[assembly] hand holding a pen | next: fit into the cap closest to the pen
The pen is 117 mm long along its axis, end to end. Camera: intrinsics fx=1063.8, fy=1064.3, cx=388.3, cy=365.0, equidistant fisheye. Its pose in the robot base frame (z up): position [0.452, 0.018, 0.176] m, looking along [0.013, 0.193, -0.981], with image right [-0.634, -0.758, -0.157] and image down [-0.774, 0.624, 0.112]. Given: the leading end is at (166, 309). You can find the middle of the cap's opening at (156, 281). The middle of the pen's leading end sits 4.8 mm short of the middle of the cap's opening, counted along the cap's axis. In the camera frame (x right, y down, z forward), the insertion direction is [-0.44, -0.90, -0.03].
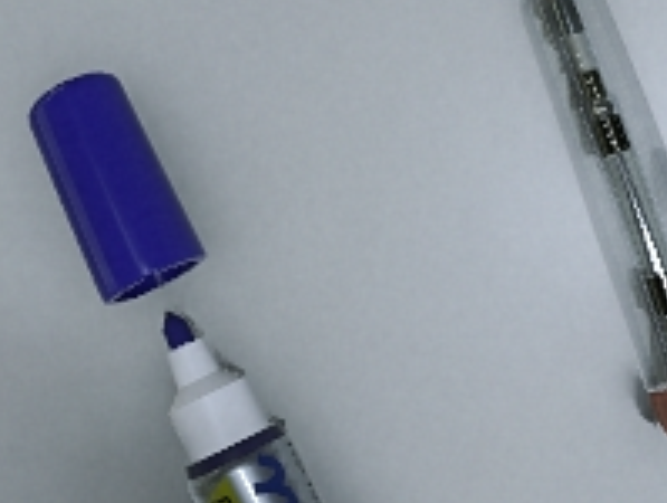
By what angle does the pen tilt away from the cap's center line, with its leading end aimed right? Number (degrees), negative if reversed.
0
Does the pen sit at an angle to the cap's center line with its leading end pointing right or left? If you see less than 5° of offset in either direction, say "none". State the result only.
none
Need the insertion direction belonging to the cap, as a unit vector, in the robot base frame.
[0.97, -0.24, 0.00]
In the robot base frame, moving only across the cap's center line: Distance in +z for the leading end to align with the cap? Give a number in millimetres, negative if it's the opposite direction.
+1.3
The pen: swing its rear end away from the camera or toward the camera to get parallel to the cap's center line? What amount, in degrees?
0°
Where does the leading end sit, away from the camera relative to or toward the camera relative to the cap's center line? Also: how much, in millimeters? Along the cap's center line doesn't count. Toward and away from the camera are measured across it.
Hard to tell from this view: probably between 1.0 mm toward and 17.0 mm away. A closer look or another angle would help.
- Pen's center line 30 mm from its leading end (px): (244, 470)
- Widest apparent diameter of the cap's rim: 92 px
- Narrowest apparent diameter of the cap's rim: 12 px
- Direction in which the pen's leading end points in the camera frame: [-0.43, -0.90, -0.03]
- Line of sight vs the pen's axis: 84°
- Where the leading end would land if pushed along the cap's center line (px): (154, 283)
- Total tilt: 0°
